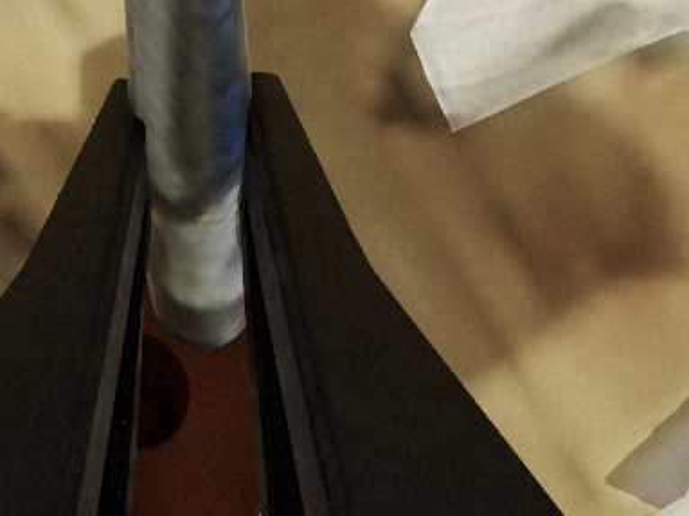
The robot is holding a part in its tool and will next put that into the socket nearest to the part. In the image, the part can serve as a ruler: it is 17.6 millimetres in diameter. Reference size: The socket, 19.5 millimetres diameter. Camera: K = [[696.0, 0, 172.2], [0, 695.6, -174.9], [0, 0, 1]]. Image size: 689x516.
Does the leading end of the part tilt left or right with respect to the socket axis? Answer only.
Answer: right

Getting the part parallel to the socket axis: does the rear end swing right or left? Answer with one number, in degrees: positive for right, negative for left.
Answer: 10.3

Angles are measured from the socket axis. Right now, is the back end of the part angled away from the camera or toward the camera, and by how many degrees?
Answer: Toward the camera, 15.5 degrees

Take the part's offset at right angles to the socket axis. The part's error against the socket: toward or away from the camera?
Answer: Toward

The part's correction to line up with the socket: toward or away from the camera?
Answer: Away

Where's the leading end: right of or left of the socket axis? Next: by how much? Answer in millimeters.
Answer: 7.4 mm right
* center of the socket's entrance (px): x=135, y=385
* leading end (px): x=203, y=290
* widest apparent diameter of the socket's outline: 119 px
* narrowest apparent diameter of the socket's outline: 108 px
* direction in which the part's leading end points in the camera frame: [0.06, 0.88, 0.47]
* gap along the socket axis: 26.1 mm
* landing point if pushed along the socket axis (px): x=174, y=406
